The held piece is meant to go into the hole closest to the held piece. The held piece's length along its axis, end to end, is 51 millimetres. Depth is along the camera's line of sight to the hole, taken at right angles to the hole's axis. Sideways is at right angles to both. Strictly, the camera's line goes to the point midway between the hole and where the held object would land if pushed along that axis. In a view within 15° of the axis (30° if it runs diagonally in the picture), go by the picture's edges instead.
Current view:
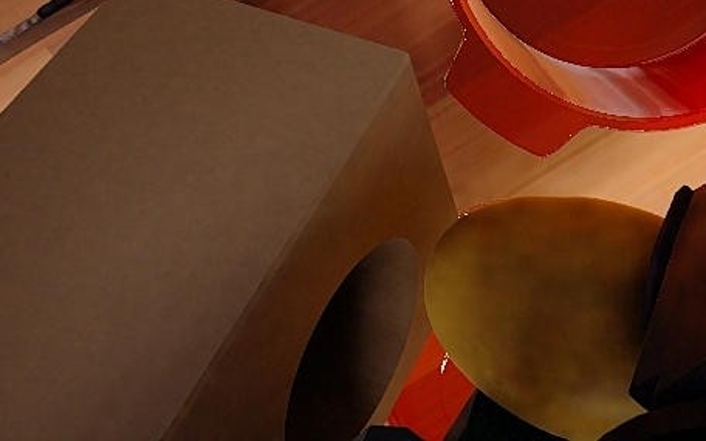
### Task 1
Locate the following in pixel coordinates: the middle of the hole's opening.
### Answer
(359, 353)
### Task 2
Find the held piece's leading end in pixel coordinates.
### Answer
(432, 259)
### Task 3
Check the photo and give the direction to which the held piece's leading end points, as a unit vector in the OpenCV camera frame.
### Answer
[-0.94, -0.27, 0.22]
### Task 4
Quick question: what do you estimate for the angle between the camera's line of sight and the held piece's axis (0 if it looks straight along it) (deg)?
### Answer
75°
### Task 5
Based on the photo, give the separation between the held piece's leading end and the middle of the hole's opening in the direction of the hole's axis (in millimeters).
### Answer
5.4 mm
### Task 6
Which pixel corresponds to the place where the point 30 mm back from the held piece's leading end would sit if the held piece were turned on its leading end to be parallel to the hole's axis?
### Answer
(624, 331)
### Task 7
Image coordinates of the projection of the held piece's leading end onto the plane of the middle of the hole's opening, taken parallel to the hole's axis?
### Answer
(400, 247)
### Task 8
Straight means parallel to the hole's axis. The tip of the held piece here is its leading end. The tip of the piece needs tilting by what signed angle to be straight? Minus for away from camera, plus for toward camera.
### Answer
-5°
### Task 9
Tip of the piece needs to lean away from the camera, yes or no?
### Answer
Yes
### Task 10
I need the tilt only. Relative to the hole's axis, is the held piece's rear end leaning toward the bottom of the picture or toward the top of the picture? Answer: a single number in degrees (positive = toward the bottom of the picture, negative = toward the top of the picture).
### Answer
-1
